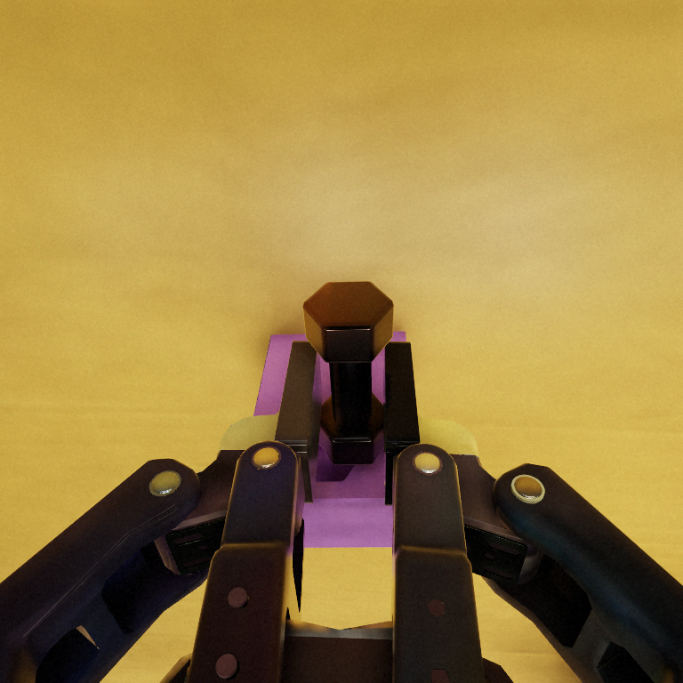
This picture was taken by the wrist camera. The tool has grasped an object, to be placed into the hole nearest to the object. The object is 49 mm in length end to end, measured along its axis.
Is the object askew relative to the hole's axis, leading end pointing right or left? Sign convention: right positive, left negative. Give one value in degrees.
-1
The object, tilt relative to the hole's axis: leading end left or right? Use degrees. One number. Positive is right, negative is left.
-1
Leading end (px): (353, 441)
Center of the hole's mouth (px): (320, 446)
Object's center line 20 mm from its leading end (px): (351, 391)
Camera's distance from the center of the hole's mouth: 15.7 cm
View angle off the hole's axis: 40 deg
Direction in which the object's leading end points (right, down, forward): [0.04, 0.78, 0.62]
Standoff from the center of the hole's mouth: 1 mm
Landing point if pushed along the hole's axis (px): (353, 444)
